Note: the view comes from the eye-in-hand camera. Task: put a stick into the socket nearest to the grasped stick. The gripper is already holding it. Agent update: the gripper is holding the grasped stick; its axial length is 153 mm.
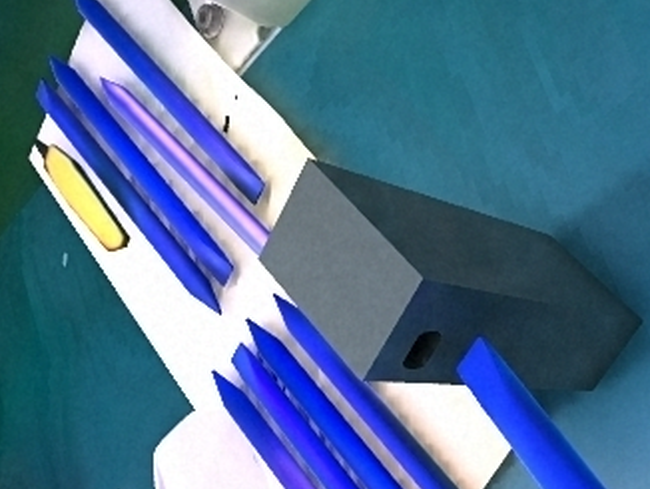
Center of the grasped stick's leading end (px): (468, 352)
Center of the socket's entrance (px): (422, 350)
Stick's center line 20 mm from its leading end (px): (525, 425)
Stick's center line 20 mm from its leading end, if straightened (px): (536, 424)
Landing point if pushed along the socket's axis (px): (445, 328)
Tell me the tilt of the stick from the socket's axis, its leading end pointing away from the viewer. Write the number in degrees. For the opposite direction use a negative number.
+6.5
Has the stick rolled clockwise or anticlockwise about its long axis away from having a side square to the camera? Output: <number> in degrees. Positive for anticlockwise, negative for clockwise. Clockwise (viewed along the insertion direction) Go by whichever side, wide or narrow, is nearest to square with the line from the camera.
+27.1
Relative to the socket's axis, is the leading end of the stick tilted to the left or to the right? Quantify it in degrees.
4.6 degrees right
